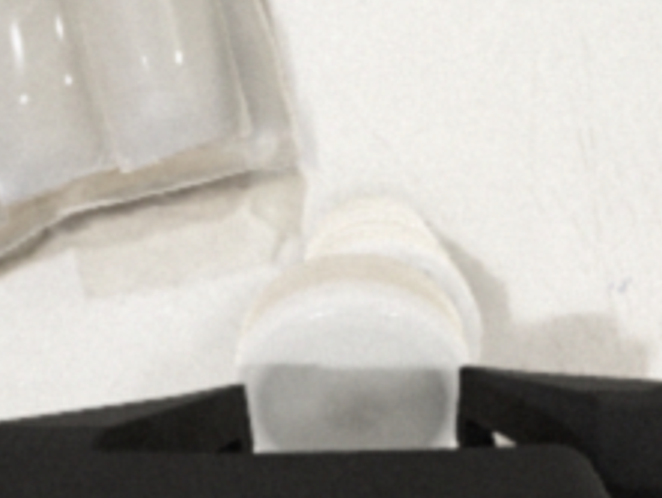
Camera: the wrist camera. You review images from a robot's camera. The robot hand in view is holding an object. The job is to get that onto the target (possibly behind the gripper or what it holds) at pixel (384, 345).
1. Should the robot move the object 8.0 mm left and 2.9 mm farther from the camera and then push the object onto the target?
No. That move goes the wrong way. Tilt the object's rear end 15° closer to the camera, pivoting on its leading end. Move the object 8.0 mm right and 2.9 mm farther from the camera. Then slide it straight on.
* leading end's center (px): (352, 354)
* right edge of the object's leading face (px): (464, 346)
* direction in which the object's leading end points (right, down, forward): [-0.03, -0.56, 0.83]
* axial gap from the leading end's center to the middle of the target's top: 12.8 mm
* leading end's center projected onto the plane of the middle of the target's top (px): (352, 337)
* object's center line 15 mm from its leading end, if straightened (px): (352, 377)
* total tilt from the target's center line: 15°
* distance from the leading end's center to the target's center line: 8.5 mm
